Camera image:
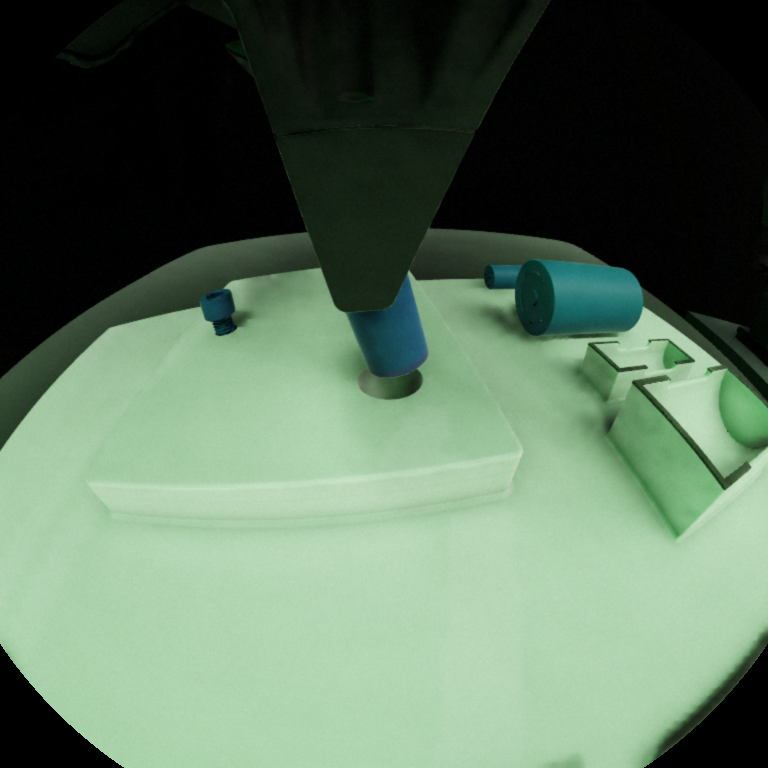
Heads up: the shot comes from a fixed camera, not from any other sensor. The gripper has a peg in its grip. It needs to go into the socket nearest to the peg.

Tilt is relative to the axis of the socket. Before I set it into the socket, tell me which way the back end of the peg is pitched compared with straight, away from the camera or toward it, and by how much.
Toward the camera by 2°
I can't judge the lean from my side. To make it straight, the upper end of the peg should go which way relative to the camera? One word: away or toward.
away
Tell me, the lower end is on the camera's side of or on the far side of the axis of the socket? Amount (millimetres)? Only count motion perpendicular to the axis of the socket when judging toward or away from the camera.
1.4 mm to the far side
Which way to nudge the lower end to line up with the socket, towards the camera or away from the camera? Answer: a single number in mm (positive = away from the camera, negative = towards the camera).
-1.4
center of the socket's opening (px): (390, 378)
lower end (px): (398, 358)
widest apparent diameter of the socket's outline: 65 px
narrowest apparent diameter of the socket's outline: 37 px
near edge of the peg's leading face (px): (399, 377)
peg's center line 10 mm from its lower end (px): (387, 325)
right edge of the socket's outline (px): (422, 378)
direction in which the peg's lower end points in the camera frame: [0.28, 0.75, 0.60]
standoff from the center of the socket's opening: 5.2 mm
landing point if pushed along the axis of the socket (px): (398, 375)
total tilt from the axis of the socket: 14 degrees
